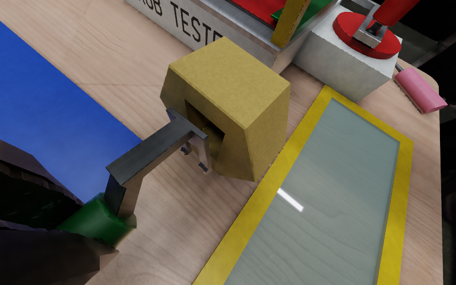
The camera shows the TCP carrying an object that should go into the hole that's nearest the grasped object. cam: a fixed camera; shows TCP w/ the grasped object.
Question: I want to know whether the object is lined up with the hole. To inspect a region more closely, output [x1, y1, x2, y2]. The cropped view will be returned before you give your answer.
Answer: [80, 30, 270, 220]
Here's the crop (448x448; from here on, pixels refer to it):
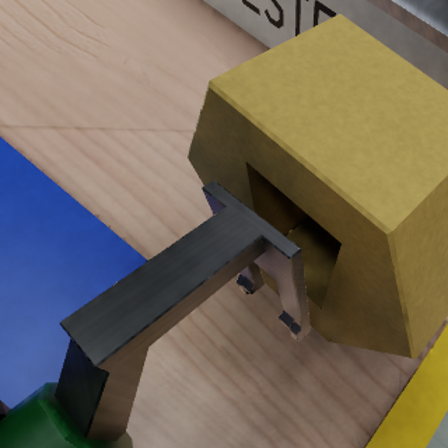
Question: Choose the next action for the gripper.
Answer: Roll the object 9 deg clockwise, as seen from its tail end. Then push it straight in.
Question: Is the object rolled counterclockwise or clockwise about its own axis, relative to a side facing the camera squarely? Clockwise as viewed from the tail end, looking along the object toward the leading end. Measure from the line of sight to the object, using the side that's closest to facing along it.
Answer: counterclockwise
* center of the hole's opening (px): [291, 250]
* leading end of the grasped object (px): [271, 268]
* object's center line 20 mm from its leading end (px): [200, 328]
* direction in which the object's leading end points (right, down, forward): [0.64, -0.63, 0.43]
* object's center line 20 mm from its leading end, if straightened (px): [201, 329]
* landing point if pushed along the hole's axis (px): [291, 250]
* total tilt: 1 deg
